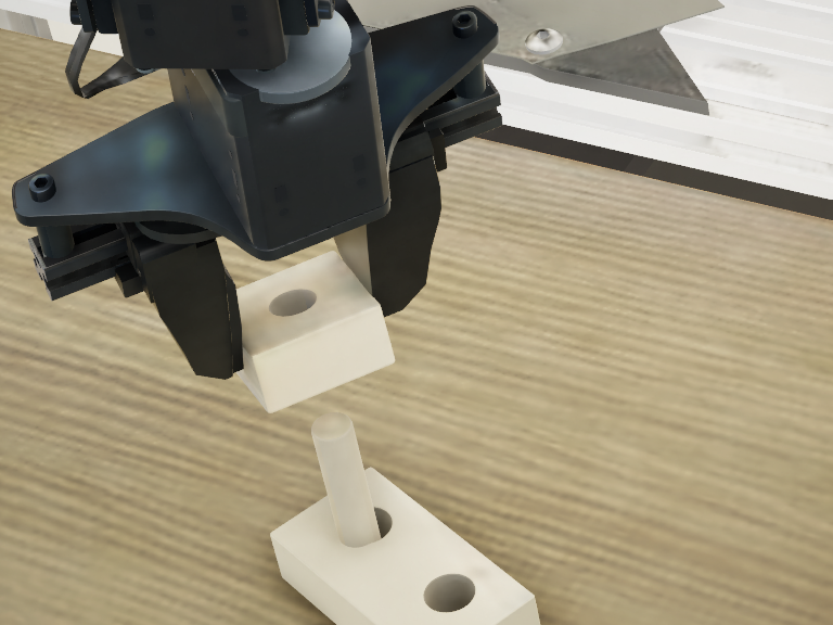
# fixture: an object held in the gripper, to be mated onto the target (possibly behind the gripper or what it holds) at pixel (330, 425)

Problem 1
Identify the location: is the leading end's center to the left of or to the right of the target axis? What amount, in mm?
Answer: left, 0.9 mm
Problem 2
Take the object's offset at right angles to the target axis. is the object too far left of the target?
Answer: yes
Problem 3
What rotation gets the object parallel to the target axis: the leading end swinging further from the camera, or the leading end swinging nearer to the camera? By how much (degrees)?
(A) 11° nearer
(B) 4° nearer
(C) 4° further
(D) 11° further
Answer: D
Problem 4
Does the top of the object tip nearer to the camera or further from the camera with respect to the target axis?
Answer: further
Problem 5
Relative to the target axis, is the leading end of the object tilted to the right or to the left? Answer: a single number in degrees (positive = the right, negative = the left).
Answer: 1
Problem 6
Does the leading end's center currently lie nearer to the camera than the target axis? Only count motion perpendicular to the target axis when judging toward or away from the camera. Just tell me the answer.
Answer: no
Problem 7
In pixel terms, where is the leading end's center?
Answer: [310, 360]
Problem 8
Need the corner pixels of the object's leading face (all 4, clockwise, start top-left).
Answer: [223, 358], [349, 306], [398, 363], [268, 416]
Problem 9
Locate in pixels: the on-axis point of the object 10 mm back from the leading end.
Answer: [298, 321]
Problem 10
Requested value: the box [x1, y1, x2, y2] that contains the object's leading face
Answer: [223, 306, 398, 416]
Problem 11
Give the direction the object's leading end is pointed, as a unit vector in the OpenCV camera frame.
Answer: [0.22, 0.83, 0.51]
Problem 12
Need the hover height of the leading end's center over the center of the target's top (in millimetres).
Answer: 16.2 mm
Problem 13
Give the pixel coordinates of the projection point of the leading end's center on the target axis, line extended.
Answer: [317, 371]
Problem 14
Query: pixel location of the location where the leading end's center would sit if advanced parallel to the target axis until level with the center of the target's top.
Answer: [323, 414]
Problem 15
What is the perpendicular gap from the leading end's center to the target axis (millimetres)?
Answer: 4.0 mm
